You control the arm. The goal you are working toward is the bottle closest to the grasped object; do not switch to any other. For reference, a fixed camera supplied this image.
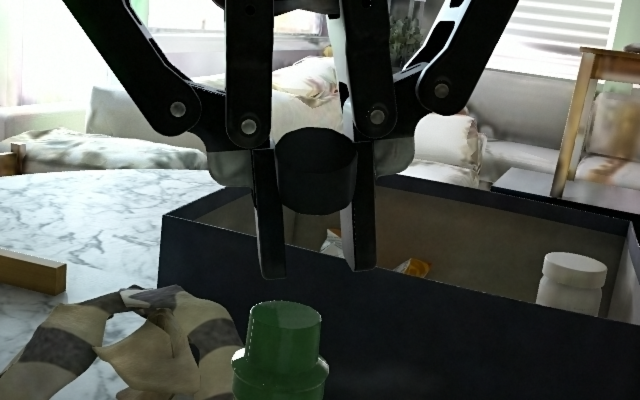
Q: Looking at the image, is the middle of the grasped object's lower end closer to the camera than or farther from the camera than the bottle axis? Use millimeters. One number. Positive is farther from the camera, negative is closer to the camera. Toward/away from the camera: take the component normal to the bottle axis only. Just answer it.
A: 10

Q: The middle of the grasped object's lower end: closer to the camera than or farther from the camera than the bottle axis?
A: Farther

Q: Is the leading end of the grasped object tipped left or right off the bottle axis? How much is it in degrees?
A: Right, 4°

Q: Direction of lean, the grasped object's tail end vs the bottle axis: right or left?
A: Left

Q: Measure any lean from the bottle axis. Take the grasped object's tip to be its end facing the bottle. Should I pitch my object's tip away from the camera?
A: No.

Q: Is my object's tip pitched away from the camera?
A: Yes.

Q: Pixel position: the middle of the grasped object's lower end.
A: x=314, y=191

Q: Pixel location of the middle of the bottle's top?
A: x=285, y=314

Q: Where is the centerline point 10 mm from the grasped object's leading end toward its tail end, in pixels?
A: x=315, y=162

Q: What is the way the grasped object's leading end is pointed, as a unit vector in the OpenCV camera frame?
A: [-0.03, 0.77, 0.63]

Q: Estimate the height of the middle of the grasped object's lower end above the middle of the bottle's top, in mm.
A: 34 mm

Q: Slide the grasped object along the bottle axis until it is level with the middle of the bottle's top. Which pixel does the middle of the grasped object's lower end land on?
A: x=301, y=302

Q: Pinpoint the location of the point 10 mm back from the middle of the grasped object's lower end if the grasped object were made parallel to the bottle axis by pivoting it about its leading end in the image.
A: x=318, y=156

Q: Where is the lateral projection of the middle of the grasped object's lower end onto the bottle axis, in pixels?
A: x=299, y=197

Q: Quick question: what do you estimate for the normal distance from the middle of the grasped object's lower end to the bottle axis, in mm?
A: 11 mm
